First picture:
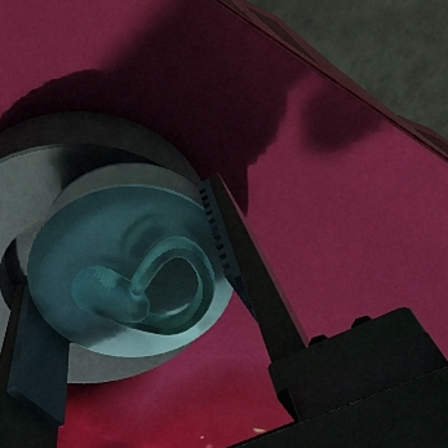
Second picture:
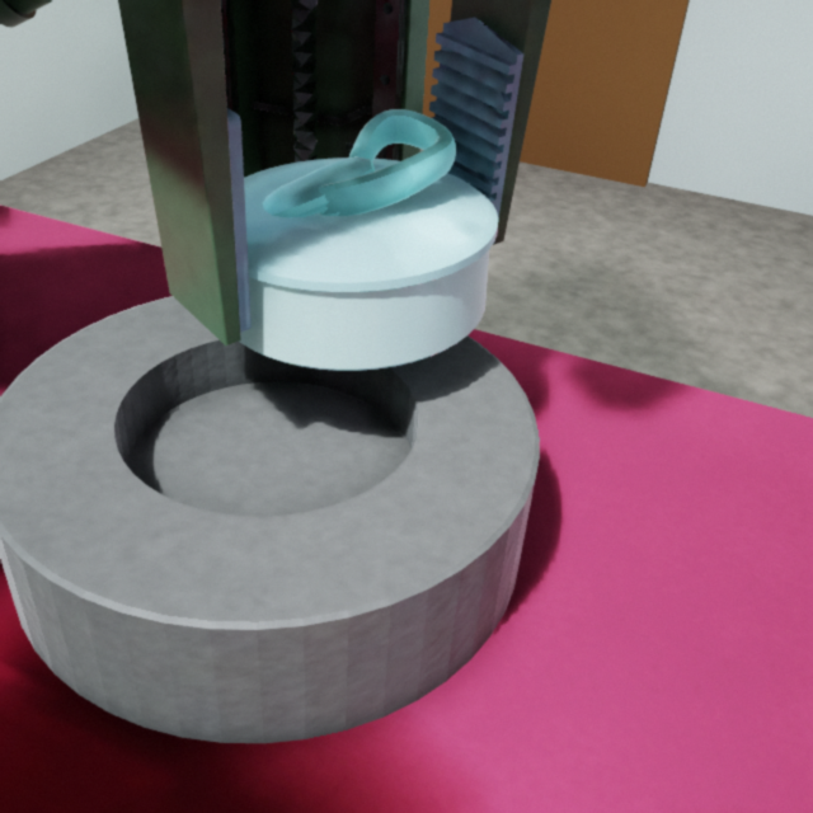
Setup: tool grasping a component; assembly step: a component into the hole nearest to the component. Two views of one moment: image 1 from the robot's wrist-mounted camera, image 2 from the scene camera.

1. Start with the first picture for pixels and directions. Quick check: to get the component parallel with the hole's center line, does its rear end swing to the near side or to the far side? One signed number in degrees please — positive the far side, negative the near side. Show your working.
Leading end at (131, 245)
30 mm back along its center line: (131, 296)
If it were straight, that would be at (136, 298)
The difference has a component of 1.5 px to the near side
At about 2.53 px/mm, that's 1.5 / 2.53 = 0.6 mm
Its rear end leans asin(0.6 / 30) = 1° that way, so its leading end points to the far side
=> 1
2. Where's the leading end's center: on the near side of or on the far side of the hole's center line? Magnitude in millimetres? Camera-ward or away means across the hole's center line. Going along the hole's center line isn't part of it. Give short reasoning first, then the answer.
The first picture: leading end at (131, 245), hole at (81, 284)
The second picture: leading end at (352, 300), hole at (270, 412)
Let g be the gap along the axis, d the offset away from the first picture's camera, and s the offset to the right in the first picture
s ≈ 19.2 mm
In the first picture it looks -14.8 mm out along the axis: 0.61 g + 0.79 d - 0.06 s = -14.8
In the second picture it looks 26.2 mm out along the axis: 0.8 g - 0.6 d - 0.03 s = 26.2
Solving: g = 13.0 mm, d = -27.3 mm
=> near side, 27.3 mm
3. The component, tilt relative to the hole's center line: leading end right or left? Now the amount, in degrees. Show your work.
Leading end at (131, 245)
30 mm back along its center line: (131, 296)
If it were straight, that would be at (136, 298)
The difference has a component of 4.5 px left
At about 3.22 px/mm, that's 4.5 / 3.22 = 1.4 mm
Its rear end leans asin(1.4 / 30) = 3° that way, so its leading end points right
=> right, 3°
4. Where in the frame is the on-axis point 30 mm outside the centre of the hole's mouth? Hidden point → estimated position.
(78, 334)
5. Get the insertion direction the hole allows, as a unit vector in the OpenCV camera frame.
[-0.06, -0.57, 0.82]
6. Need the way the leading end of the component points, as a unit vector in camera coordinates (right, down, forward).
[-0.02, -0.56, 0.83]
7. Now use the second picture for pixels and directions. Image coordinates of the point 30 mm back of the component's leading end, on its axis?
(349, 180)
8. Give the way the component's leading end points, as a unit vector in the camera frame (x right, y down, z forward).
[-0.01, 0.82, 0.58]
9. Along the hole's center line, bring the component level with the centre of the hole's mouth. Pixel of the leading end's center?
(351, 346)
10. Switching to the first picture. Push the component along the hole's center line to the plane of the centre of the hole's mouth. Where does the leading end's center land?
(130, 226)
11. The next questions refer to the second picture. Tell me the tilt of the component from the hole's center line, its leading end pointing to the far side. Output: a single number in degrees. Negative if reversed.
-1
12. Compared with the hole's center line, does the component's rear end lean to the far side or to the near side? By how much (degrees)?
far side, 1°
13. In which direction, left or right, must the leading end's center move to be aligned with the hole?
left
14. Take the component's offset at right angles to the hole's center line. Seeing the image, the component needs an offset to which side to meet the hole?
The left
